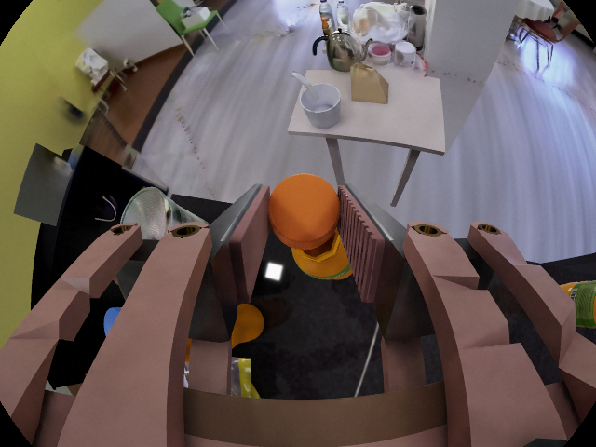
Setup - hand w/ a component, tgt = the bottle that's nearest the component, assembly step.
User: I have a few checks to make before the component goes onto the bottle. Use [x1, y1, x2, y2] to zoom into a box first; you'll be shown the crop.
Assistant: [230, 150, 370, 290]
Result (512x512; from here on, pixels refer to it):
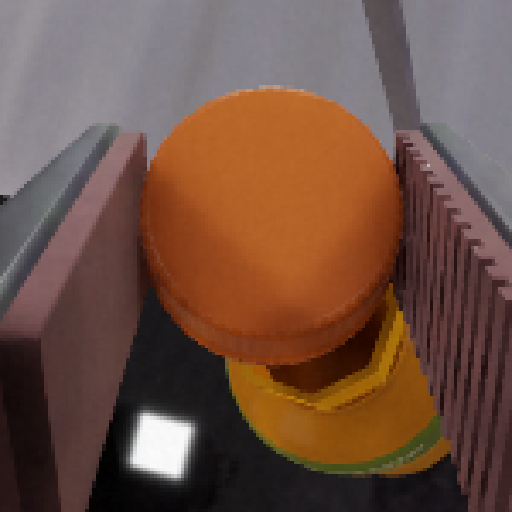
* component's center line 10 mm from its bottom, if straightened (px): [252, 221]
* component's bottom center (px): [270, 243]

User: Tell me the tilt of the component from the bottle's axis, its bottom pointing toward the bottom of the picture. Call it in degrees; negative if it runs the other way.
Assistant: -1

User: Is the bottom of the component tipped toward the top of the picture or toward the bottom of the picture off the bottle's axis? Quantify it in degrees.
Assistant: 1° up
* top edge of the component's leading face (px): [270, 128]
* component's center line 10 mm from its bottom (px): [271, 222]
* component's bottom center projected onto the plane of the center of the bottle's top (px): [296, 273]
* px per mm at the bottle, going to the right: 6.7
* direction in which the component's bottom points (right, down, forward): [0.02, 0.22, 0.98]
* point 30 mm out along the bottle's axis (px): [261, 266]

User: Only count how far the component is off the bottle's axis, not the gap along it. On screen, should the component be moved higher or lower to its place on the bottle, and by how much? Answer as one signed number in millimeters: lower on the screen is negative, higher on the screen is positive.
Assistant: -6.1 mm
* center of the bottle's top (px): [308, 313]

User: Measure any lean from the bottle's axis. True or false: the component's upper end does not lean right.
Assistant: false

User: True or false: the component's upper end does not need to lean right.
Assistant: true
